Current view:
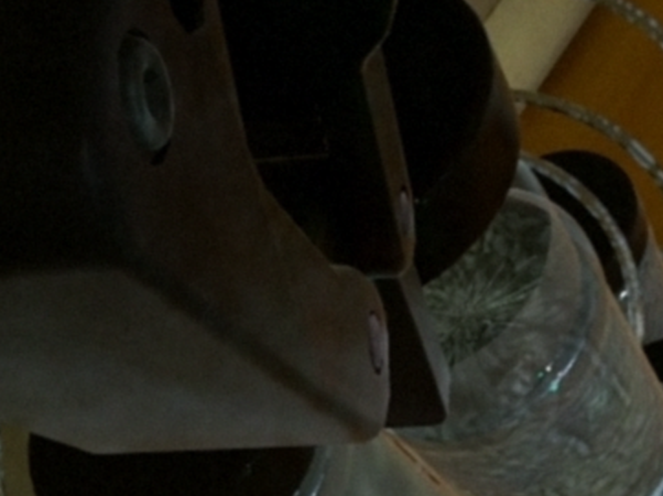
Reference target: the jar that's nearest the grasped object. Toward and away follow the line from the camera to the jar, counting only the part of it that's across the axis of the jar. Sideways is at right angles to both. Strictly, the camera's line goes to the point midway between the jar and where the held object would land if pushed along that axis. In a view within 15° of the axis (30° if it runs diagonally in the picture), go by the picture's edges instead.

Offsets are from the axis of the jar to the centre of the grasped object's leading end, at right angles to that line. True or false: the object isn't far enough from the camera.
True
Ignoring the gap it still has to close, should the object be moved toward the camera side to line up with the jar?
No
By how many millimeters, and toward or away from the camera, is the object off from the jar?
1 mm toward the camera.
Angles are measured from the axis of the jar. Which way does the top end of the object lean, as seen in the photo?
Right
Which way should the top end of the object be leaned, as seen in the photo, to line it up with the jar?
Left
